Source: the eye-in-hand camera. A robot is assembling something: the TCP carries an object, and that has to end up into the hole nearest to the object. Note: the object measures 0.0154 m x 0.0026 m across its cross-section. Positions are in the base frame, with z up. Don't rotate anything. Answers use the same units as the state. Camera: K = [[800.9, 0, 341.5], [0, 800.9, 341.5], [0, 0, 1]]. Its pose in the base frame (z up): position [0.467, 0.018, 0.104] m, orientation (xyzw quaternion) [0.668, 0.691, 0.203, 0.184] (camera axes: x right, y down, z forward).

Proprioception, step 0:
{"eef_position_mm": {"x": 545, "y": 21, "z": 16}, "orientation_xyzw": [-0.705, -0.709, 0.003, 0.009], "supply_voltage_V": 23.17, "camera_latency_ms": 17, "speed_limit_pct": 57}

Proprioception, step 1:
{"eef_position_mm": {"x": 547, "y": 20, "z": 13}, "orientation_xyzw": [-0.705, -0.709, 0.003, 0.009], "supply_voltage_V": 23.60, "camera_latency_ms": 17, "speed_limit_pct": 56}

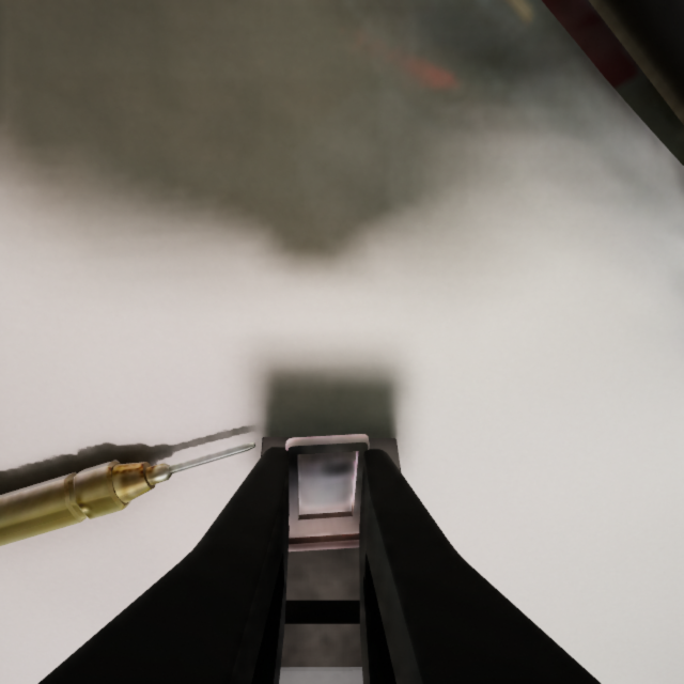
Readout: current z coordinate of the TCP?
13 mm

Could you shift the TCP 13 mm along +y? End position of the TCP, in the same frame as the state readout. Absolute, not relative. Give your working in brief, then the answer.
Now at {"x": 547, "y": 20, "z": 13}
Move by {"x": 0, "y": 13, "z": 0}
x: 547 + 0 = 547
y: 20 + 13 = 33
z: 13 + 0 = 13
=> {"x": 547, "y": 33, "z": 13}

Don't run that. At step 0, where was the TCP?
{"x": 545, "y": 21, "z": 16}

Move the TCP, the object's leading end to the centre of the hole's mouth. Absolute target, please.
{"x": 566, "y": 22, "z": 10}
